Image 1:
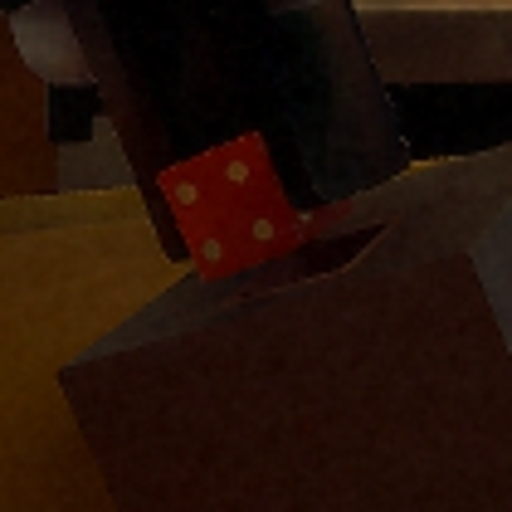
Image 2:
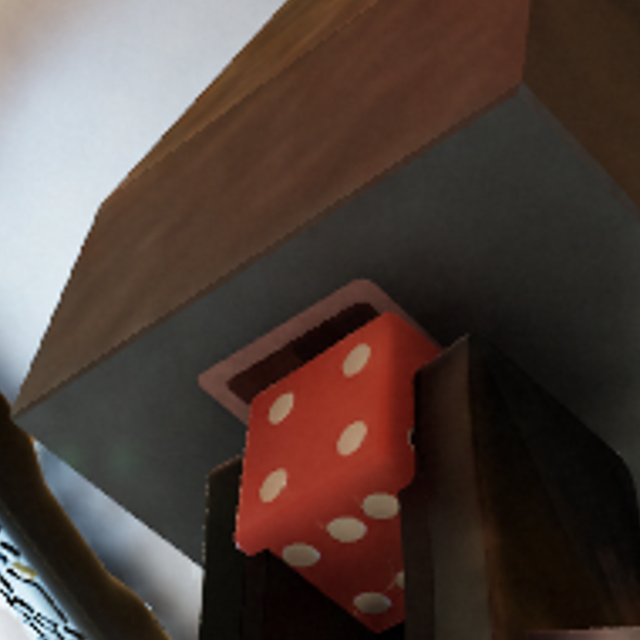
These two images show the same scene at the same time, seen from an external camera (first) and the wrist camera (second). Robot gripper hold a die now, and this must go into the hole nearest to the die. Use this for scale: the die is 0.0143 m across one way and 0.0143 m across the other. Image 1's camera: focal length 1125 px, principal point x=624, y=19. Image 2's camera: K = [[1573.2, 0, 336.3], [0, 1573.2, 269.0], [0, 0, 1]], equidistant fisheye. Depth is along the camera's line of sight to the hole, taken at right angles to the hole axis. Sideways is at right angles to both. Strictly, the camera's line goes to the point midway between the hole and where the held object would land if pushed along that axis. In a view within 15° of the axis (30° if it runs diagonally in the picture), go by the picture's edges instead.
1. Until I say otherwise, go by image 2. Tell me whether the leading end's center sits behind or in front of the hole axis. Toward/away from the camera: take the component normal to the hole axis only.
In front
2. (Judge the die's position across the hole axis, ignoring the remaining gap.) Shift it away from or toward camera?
Away
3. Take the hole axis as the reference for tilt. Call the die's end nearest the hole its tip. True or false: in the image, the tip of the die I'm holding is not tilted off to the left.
False
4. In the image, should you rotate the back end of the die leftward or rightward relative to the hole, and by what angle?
Leftward, 6°
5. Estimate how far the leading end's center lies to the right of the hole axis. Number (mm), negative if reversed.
2
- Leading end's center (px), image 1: x=283, y=247
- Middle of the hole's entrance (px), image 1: x=317, y=257
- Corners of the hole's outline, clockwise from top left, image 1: x=234, y=300, x=295, y=249, x=394, y=218, x=343, y=268
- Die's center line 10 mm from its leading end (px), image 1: x=250, y=172
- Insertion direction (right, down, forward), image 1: [0.35, 0.93, 0.13]
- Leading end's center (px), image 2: x=383, y=404
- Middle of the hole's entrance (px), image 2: x=357, y=401
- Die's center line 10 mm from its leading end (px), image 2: x=379, y=507
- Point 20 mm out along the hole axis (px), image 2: x=313, y=608
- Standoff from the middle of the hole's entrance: 3 mm
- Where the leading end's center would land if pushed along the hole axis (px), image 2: x=388, y=379
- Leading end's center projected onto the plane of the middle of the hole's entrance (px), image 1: x=291, y=266
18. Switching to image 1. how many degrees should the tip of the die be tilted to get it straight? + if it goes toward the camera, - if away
-6°
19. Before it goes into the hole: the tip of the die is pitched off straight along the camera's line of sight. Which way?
Toward the lens
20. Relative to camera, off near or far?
Far
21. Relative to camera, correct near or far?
Near
